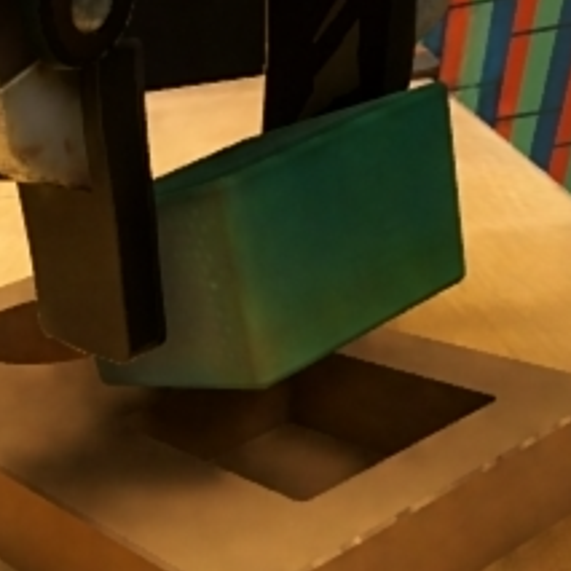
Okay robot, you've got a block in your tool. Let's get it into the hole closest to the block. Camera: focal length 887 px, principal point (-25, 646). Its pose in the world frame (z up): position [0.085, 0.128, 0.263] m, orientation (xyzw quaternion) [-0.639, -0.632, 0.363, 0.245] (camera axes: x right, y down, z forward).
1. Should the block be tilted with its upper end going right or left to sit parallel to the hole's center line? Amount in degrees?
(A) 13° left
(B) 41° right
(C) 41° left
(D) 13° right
D

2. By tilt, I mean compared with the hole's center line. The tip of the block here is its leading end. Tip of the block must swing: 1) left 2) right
1

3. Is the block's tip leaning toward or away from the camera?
It's leaning toward the camera.

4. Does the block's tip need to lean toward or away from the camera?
It needs to lean away from the camera.

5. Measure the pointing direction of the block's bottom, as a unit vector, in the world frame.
[0.16, 0.20, -0.97]

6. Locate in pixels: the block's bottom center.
(271, 338)

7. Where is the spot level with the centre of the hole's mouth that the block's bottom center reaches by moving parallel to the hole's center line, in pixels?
(267, 406)

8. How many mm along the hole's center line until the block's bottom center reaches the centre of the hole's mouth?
11.1 mm

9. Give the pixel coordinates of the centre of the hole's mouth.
(298, 410)

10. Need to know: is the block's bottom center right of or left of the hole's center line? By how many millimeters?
left, 4.6 mm

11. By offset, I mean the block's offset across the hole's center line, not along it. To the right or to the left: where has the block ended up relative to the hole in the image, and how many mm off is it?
To the left, 4.6 mm

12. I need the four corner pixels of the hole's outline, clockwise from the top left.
(114, 421), (295, 340), (501, 397), (302, 504)

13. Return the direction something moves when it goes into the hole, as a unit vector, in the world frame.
[0.00, 0.00, -1.00]

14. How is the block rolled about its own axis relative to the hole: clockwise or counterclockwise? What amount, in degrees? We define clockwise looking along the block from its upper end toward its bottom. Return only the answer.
clockwise, 1°

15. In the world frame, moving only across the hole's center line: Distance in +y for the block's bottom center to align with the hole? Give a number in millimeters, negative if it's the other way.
4.1

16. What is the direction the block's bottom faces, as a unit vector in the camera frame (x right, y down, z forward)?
[0.34, 0.83, 0.45]

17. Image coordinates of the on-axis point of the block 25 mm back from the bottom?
(237, 162)
